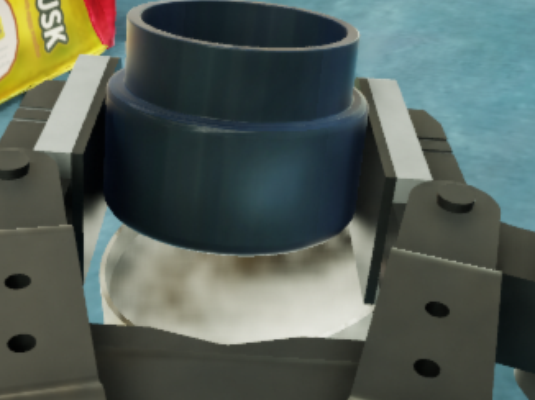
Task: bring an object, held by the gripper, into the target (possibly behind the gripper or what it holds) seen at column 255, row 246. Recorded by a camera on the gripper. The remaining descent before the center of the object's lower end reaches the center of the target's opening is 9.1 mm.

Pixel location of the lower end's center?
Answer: (229, 204)
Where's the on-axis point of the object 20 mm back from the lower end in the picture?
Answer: (239, 89)
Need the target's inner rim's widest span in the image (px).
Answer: 301
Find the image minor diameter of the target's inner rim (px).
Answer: 178
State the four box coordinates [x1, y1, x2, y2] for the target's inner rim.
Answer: [106, 168, 405, 351]
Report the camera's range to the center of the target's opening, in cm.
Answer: 15.7 cm
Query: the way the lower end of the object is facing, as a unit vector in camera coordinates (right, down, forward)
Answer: [-0.10, 0.94, 0.33]
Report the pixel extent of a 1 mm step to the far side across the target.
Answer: 3.4
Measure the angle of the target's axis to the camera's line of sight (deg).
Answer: 54
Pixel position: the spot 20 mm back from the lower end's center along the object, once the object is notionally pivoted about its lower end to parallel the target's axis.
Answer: (213, 97)
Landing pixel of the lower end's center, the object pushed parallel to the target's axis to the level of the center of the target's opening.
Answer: (236, 248)
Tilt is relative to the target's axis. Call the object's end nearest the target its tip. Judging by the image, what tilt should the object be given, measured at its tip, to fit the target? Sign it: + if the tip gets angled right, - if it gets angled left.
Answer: 12°
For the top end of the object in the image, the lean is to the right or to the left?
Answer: right
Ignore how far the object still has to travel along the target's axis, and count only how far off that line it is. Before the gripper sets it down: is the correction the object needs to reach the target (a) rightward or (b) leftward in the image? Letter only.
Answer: a
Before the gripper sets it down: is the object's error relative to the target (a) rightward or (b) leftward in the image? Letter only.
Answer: b
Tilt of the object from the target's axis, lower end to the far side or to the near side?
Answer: near side
